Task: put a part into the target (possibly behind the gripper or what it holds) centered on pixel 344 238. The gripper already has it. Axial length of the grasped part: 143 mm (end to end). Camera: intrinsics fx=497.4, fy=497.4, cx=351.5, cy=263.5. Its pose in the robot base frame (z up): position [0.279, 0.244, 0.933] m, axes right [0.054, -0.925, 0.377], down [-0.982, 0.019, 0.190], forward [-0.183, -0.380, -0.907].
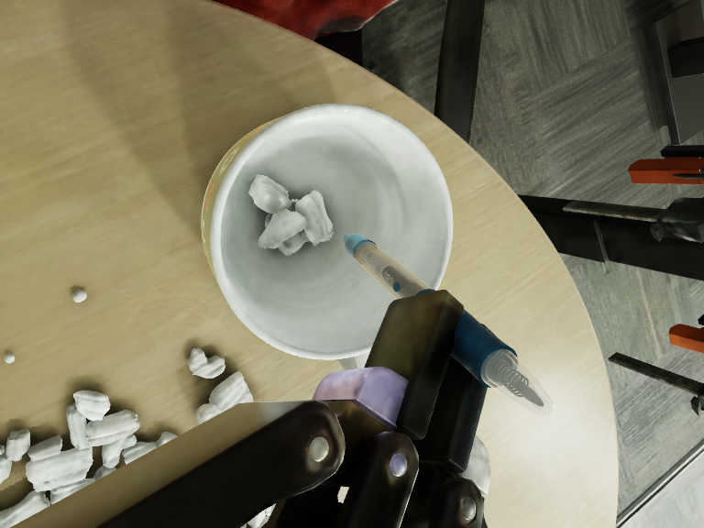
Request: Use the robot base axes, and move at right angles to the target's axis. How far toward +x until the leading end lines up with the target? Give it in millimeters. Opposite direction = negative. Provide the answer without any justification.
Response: 0
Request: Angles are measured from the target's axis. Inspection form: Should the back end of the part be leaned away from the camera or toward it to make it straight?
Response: The back end should be leaned 4° away from the camera.
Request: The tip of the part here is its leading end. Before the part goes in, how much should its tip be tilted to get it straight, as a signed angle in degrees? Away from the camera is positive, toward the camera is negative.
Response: -4°
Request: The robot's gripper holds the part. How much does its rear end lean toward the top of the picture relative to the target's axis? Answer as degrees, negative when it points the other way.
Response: -7
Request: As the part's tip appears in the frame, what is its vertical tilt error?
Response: Tip tilted up
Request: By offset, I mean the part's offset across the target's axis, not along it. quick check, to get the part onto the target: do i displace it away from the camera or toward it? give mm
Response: away from the camera, 1 mm
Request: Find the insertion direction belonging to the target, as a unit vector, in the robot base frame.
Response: [0.00, 0.00, -1.00]
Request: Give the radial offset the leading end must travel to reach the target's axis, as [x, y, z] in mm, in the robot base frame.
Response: [-0.4, -0.8, 0.0]
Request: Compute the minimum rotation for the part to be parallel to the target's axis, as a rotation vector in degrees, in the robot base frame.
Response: [6, 5, 0]
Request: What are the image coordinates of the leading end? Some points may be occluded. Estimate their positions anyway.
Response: (346, 238)
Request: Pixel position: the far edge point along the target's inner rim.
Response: (439, 275)
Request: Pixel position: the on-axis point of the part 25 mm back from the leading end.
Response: (362, 252)
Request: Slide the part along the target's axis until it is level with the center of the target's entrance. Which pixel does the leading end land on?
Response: (342, 237)
